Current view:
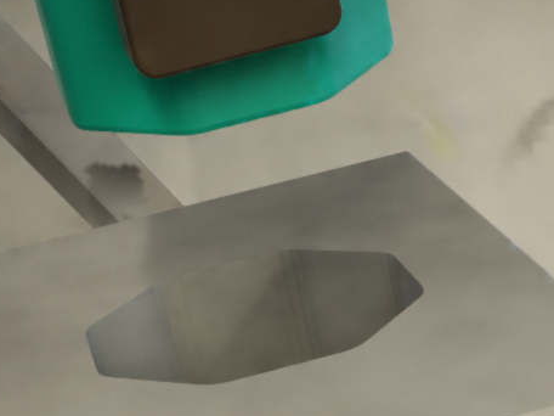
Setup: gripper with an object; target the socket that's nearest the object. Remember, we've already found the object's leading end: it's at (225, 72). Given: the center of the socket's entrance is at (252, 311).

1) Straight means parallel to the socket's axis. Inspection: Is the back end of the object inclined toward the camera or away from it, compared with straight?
The back end is inclined 5° toward the camera.
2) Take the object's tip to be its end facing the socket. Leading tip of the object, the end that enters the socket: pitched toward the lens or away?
Away
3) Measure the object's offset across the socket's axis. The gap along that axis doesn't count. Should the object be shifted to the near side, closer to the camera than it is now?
Yes
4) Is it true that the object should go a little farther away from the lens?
No
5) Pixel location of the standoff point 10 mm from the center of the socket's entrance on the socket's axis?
(234, 233)
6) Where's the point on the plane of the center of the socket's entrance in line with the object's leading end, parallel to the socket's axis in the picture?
(276, 304)
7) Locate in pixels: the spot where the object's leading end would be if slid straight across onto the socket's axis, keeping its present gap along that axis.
(199, 78)
